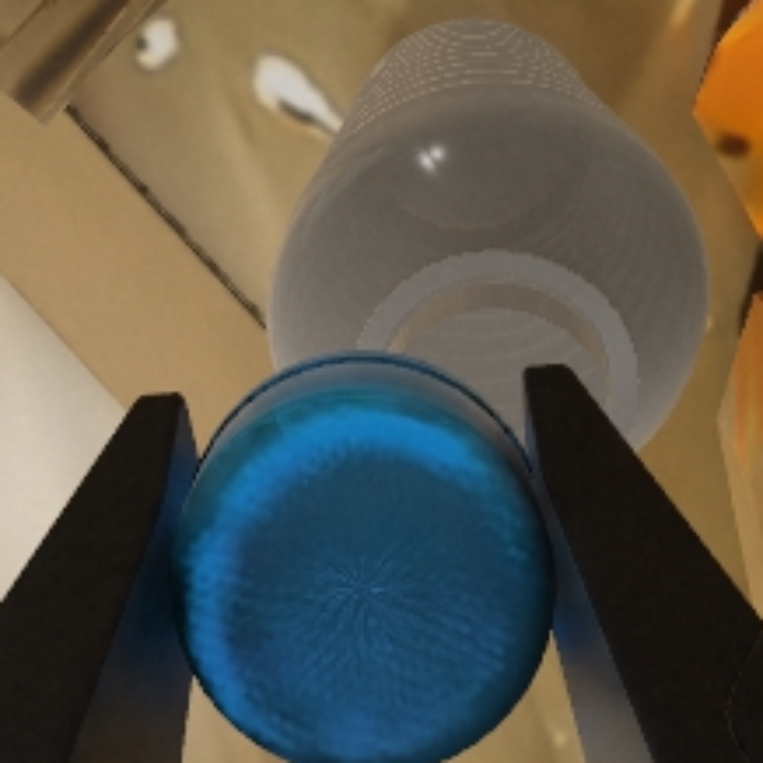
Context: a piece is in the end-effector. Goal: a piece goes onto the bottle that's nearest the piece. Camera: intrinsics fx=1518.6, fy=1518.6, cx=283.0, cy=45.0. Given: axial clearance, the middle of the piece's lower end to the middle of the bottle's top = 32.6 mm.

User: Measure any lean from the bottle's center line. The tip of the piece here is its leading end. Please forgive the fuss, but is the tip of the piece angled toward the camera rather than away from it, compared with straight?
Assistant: No

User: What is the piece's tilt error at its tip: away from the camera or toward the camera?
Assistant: The tip is off by 9° away from the camera.

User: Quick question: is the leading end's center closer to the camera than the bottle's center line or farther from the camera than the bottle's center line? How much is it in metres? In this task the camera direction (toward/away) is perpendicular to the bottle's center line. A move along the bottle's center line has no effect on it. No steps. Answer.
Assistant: 0.0038 m closer

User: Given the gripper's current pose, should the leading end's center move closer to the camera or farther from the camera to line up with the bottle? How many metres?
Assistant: 0.0038 m farther

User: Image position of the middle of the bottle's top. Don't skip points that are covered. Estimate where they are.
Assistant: (494, 422)

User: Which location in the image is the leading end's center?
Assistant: (365, 529)

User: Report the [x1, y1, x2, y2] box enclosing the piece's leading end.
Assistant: [188, 349, 545, 707]

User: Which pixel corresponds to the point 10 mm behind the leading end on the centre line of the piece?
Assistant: (363, 564)

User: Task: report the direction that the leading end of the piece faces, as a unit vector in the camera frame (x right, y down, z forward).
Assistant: [0.07, 0.03, 1.00]

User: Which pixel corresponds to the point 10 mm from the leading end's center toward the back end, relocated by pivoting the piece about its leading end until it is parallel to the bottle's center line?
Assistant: (364, 583)

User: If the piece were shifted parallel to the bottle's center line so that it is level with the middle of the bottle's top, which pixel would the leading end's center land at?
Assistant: (369, 396)
